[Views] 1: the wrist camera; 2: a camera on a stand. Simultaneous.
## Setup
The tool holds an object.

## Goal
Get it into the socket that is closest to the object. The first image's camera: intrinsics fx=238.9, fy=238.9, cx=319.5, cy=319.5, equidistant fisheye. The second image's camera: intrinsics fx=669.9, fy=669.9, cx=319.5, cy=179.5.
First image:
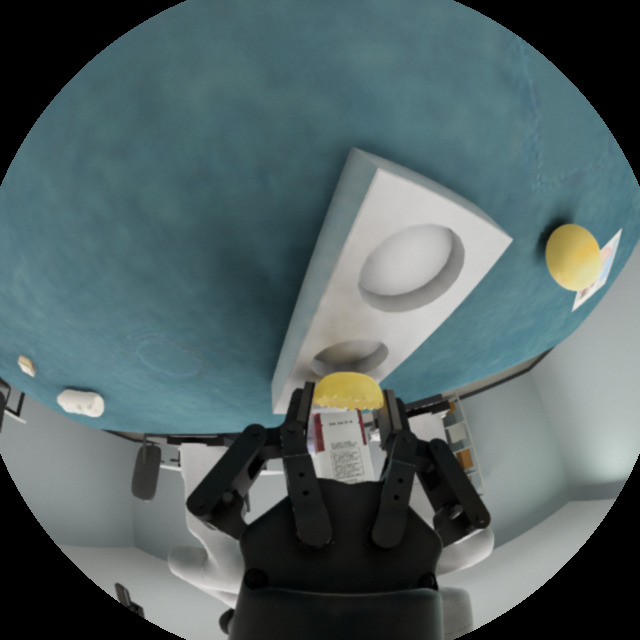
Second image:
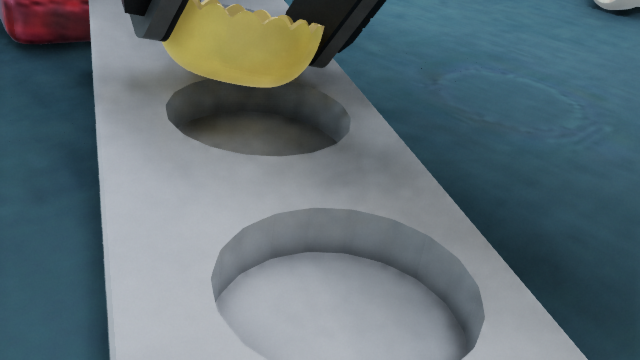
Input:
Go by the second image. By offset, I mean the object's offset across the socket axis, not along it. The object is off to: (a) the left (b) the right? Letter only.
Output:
a
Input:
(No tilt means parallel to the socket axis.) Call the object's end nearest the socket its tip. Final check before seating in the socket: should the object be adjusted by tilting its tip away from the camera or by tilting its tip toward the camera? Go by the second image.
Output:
It should be adjusted by tilting its tip 15° away from the camera.
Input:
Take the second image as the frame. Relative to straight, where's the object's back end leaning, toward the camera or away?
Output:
It's leaning away from the camera.
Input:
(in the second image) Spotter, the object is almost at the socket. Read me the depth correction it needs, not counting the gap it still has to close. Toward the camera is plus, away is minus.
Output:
+13.8 mm
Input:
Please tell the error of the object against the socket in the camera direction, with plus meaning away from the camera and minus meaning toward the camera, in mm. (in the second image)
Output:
+13.8 mm
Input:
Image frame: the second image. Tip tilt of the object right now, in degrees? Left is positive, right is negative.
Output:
+7°
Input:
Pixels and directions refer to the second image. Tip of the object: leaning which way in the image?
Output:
Left
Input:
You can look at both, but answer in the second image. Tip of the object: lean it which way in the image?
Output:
Right
